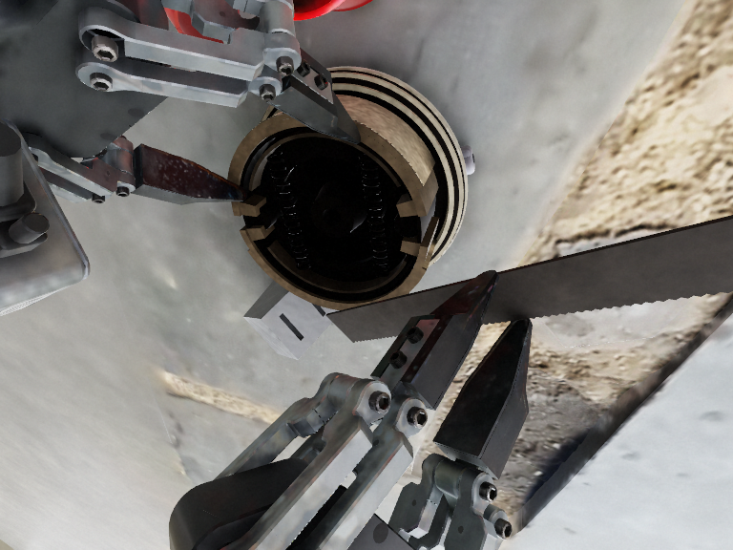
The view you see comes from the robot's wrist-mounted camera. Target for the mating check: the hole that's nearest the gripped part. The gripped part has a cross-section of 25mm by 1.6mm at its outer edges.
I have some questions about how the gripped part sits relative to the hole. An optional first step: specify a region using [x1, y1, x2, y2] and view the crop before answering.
[190, 170, 480, 460]
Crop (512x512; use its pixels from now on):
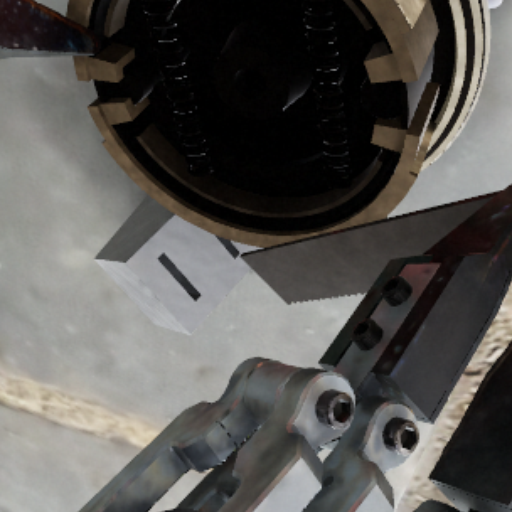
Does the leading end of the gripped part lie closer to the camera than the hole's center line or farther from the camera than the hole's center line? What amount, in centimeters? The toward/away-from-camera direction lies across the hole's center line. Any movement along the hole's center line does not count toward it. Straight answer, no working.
0.82 cm closer
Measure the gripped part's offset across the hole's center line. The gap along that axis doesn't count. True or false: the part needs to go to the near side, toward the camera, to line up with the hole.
False
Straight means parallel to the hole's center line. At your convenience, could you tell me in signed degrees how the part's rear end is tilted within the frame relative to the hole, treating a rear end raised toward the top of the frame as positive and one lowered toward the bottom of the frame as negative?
+10°
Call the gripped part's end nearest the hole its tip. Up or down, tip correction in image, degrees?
Up 10°
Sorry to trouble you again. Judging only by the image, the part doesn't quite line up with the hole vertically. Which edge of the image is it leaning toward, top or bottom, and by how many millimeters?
Top, 3.6 mm
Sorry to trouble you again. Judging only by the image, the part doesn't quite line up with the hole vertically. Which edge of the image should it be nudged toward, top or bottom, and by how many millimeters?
Bottom, 3.6 mm
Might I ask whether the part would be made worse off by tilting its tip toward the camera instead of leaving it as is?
Yes
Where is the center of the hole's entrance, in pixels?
(179, 277)
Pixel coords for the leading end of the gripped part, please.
(265, 279)
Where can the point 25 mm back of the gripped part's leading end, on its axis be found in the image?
(311, 270)
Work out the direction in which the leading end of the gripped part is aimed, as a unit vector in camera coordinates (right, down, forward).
[-0.63, 0.21, 0.75]
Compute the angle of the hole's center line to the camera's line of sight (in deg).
24
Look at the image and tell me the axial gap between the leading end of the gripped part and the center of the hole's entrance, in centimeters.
8.73
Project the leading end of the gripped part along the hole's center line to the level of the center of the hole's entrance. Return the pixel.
(164, 267)
